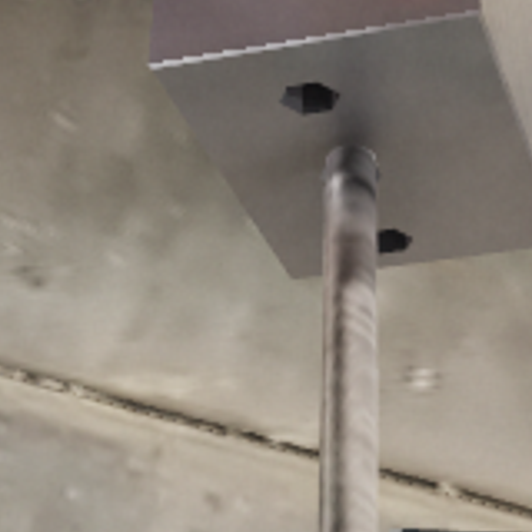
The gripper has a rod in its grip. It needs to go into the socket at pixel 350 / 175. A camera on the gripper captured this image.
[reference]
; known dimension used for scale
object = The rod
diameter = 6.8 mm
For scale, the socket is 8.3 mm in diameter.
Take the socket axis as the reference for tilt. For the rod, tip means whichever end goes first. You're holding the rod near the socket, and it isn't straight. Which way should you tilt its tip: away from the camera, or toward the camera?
toward
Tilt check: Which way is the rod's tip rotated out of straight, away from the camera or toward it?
The tip is rotated 5° away from the camera.
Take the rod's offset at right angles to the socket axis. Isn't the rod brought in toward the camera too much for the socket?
Yes
